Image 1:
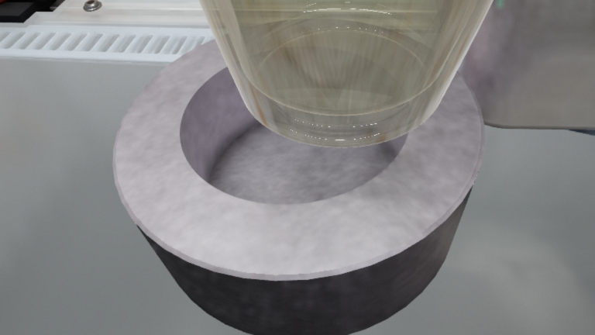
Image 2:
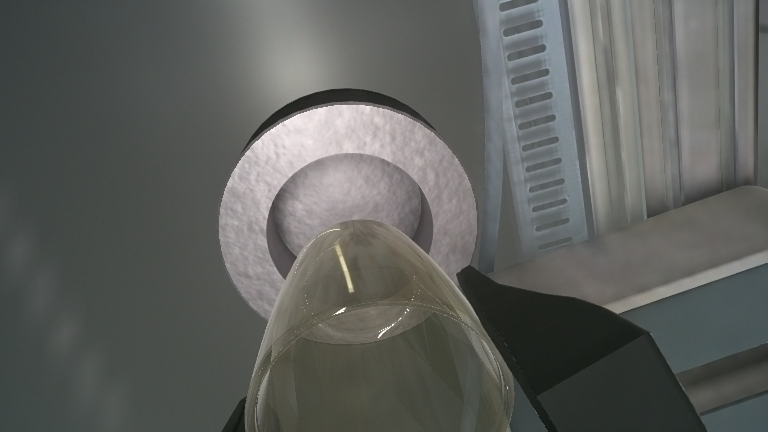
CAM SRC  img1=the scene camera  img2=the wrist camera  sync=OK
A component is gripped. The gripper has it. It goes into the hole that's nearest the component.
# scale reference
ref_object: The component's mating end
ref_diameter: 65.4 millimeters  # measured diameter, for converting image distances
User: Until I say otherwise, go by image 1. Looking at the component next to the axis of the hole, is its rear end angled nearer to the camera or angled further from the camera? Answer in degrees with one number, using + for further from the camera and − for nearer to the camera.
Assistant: 1

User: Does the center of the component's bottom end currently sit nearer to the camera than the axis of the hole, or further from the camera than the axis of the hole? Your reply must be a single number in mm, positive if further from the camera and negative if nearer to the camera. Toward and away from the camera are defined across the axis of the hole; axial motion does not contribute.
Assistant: -4
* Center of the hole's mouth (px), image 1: (293, 111)
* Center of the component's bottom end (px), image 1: (340, 79)
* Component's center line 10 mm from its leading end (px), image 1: (340, 47)
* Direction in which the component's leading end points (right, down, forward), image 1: [0.06, 0.66, 0.75]
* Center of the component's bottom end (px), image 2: (359, 280)
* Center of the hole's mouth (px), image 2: (351, 234)
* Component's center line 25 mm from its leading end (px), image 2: (364, 312)
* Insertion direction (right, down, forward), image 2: [-0.10, -0.35, 0.93]
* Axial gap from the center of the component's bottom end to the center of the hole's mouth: 14 mm
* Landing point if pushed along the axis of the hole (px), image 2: (357, 265)
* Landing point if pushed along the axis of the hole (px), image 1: (340, 116)

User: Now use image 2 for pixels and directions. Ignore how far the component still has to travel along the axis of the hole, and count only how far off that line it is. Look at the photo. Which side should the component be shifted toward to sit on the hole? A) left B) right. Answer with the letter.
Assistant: A

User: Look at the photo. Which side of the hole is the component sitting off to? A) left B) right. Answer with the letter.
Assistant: B
